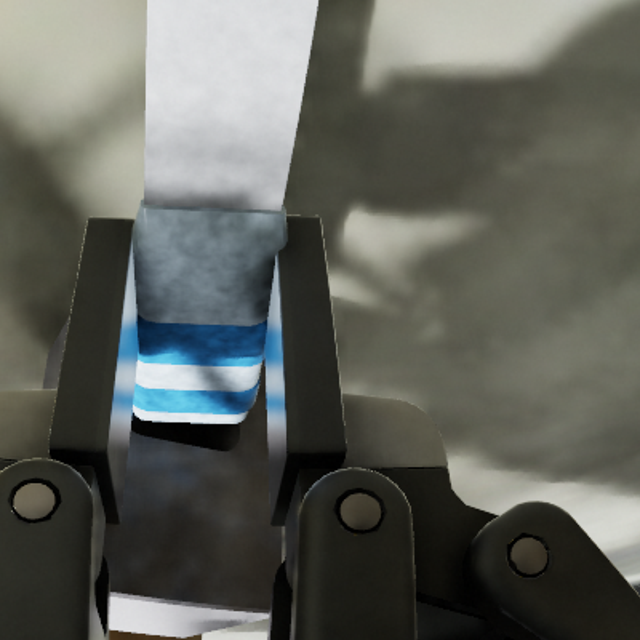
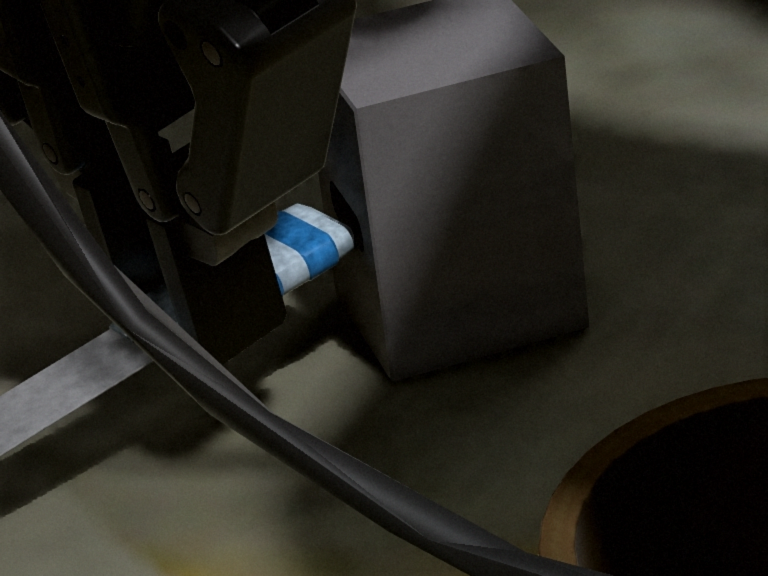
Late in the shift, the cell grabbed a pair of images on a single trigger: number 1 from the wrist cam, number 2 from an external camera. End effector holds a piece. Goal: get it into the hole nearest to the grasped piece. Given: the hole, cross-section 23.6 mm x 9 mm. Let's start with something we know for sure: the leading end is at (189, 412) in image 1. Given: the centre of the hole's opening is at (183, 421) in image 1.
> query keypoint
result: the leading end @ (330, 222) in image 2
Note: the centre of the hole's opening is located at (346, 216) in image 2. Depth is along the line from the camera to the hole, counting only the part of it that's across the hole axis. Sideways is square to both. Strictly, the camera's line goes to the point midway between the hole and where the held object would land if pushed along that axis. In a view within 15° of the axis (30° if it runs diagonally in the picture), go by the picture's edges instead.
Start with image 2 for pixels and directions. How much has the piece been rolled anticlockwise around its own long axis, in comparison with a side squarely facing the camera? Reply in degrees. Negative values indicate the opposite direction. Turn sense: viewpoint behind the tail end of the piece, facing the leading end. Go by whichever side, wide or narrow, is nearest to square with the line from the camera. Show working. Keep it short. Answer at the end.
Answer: Across its leading end, its midline runs from (327, 211) to (333, 233)
Square to the camera, that would run from (324, 211) to (337, 233)
So it's rolled about 34° clockwise
So: -34

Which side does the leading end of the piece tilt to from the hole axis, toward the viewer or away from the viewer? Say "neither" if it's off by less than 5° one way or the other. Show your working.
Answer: If it were straight, the piece would be seen about 79° from end-on
It's seen about 65° from end-on
Its tail end leans 79 - 65 = 14° toward the viewer, so its leading end points away from the viewer
So: away

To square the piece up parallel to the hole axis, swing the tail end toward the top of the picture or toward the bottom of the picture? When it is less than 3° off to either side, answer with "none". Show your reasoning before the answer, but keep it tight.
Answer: Leading end at (330, 222)
50 mm back along its center line: (145, 336)
If it were straight, that would be at (107, 281)
The difference has a component of 62.7 px toward the bottom of the picture
At about 4.76 px/mm, that's 62.7 / 4.76 = 13.2 mm
Its tail end leans asin(13.2 / 50) = 15° that way, so its leading end points toward the top of the picture
So: up

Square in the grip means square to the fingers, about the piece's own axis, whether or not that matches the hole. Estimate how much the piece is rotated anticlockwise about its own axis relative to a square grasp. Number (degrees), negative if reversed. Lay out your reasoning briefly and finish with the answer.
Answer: Across its leading end, its midline runs from (327, 211) to (333, 233)
Square in the fingers, that would run from (328, 211) to (333, 233)
So it's rolled about 1° anticlockwise
So: 1
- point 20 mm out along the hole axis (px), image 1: (230, 380)
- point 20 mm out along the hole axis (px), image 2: (258, 239)
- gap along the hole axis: 3.7 mm
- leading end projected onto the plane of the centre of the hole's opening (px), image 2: (347, 218)
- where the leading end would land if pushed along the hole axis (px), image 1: (181, 419)
